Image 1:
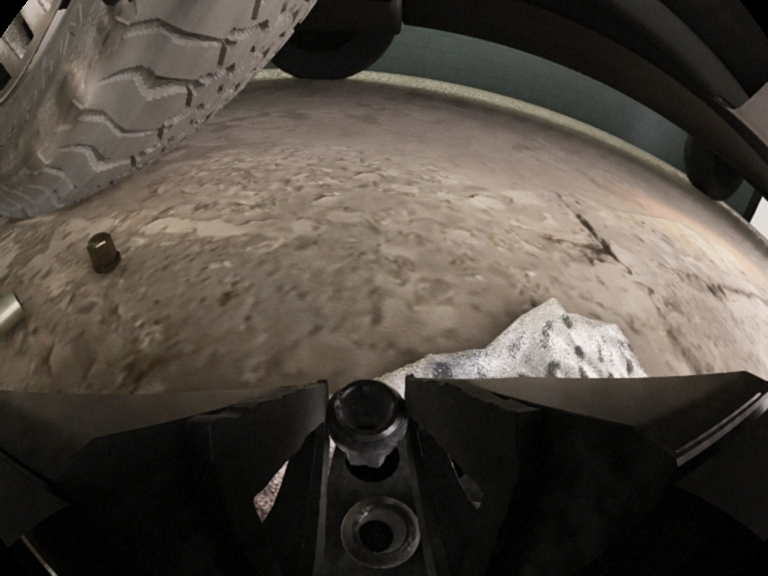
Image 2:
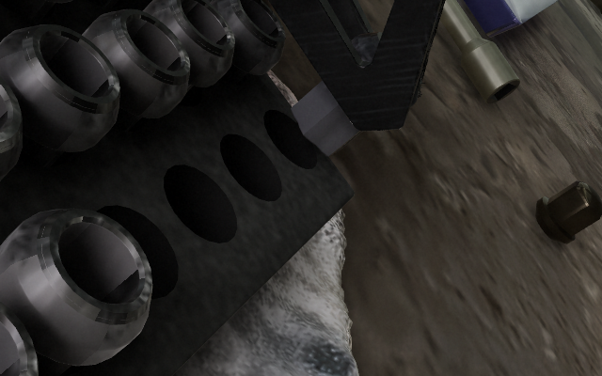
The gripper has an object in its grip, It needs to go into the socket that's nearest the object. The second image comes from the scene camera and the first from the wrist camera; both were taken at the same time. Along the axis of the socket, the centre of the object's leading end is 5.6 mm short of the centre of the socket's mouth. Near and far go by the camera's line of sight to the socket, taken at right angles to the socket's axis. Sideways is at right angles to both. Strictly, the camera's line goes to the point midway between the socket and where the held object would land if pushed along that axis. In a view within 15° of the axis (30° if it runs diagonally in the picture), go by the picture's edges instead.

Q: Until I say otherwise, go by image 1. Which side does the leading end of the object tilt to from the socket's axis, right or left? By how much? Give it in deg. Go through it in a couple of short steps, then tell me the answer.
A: Leading end at (367, 445)
20 mm back along its center line: (366, 420)
If it were straight, that would be at (372, 419)
The difference has a component of 5.7 px left
At about 3.74 px/mm, that's 5.7 / 3.74 = 1.5 mm
Its tail end leans asin(1.5 / 20) = 4° that way, so its leading end points right
Answer: right, 4°
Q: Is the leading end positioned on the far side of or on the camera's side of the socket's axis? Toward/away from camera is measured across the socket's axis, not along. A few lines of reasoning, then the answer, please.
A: Image 1: leading end at (367, 445), socket at (372, 456)
Image 2: leading end at (314, 131), socket at (290, 139)
Let g be the gap along the axis, d the offset away from image 1's camera, and s the offset to the right in image 1
s ≈ -2.3 mm
In image 1 it looks 3.4 mm out along the axis: 0.33 g + 0.94 d + 0.03 s = 3.4
In image 2 it looks 5.8 mm out along the axis: 0.9 g - 0.1 d - 0.42 s = 5.8
Solving: g = 5.6 mm, d = 1.7 mm
Answer: far side
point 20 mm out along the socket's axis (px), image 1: (378, 434)
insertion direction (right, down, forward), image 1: [-0.12, 0.75, 0.65]
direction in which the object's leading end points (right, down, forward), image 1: [-0.04, 0.75, 0.66]
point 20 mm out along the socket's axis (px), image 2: (348, 91)
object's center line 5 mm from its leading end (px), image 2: (328, 118)
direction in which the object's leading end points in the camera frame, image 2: [-0.71, 0.58, 0.39]
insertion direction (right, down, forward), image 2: [-0.69, 0.55, 0.46]
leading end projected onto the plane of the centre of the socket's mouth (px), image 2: (298, 143)
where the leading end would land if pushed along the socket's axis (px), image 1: (366, 450)
